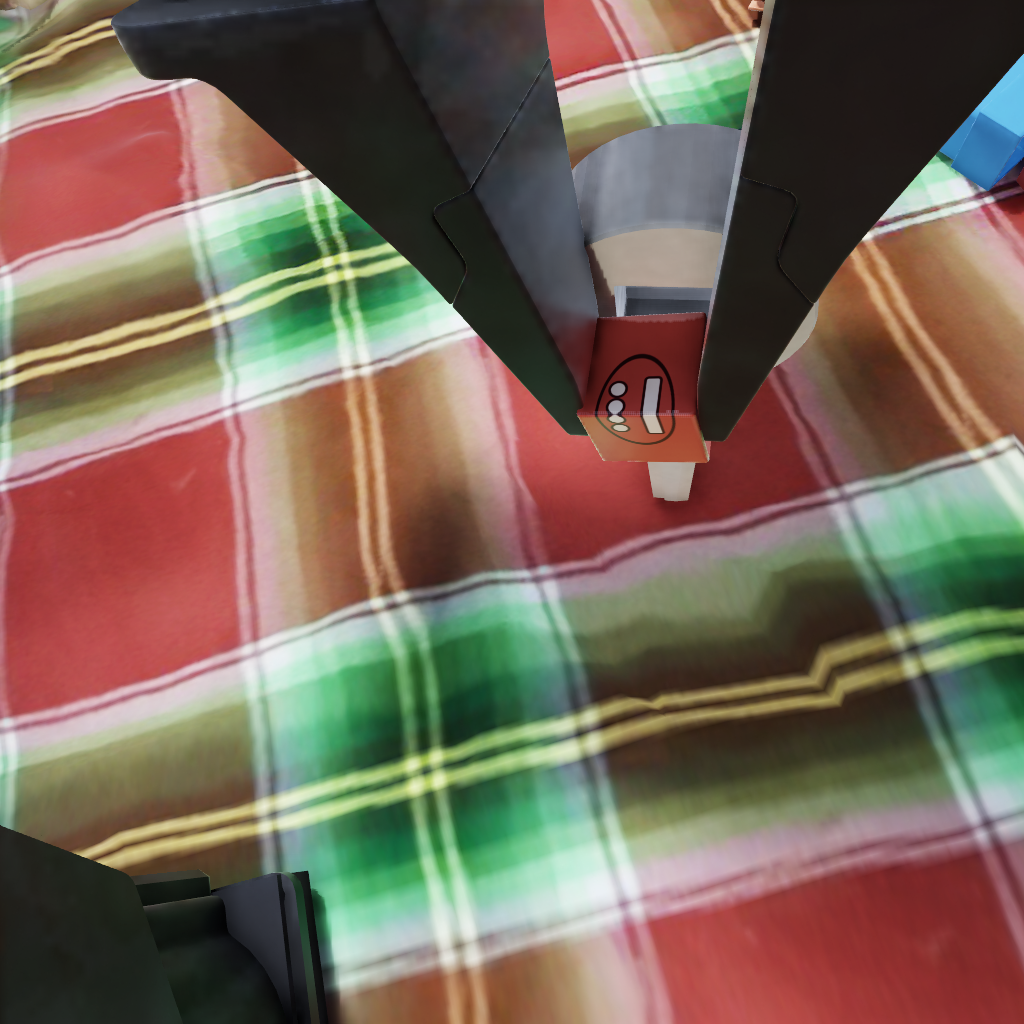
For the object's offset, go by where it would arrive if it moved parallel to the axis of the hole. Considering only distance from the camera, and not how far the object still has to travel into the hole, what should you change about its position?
Move it farther from the camera
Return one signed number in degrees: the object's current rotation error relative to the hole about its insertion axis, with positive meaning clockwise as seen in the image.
-9
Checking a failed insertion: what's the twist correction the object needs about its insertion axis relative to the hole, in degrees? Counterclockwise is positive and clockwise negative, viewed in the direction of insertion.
-9°
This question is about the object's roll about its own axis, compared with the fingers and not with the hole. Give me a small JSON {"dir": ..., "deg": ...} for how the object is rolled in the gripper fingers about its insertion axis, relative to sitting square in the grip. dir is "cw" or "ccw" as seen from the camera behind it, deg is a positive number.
{"dir": "ccw", "deg": 6}
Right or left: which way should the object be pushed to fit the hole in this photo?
It should be pushed to the right.
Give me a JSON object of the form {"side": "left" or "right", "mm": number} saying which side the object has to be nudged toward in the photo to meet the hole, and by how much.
{"side": "right", "mm": 2.0}
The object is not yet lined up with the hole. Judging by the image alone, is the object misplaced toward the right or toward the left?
Toward the left
